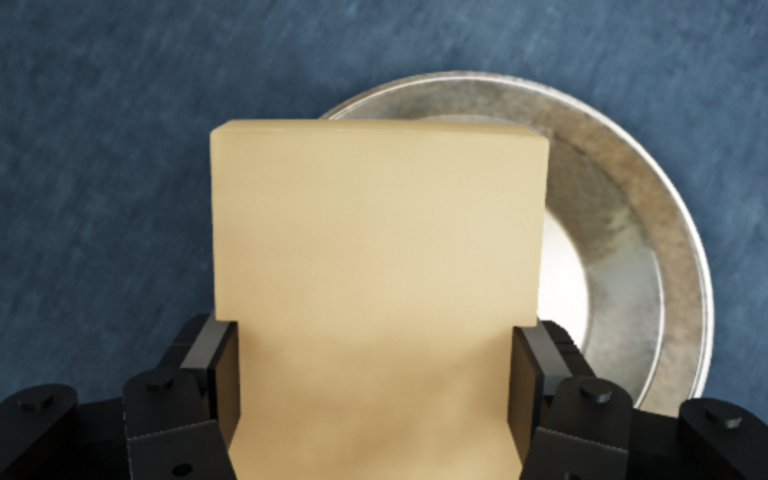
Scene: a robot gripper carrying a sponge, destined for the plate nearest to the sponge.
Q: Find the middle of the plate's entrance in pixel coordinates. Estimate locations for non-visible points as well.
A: (464, 312)
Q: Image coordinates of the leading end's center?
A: (374, 323)
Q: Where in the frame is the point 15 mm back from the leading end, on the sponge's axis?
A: (374, 350)
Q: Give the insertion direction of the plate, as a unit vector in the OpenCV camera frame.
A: [0.04, 0.01, 1.00]
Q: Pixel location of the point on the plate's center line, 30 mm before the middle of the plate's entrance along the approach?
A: (480, 335)
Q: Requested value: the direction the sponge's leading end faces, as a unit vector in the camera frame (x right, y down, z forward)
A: [0.03, -0.20, 0.98]
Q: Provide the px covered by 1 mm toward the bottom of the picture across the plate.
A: 3.5
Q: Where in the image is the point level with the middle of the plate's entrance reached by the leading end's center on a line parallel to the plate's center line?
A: (375, 309)
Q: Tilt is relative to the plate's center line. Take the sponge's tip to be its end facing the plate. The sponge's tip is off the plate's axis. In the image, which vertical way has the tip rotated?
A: Up
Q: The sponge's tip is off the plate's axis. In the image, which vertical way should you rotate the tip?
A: Down
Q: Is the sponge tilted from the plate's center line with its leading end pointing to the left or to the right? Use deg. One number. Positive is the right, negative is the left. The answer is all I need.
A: -0.9
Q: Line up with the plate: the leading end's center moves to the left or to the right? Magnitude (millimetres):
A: 25.2 mm right
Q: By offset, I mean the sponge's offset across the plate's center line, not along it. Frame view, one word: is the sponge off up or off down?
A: up
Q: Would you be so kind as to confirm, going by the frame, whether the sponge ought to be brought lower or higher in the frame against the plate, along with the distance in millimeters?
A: Lower, 0.9 mm
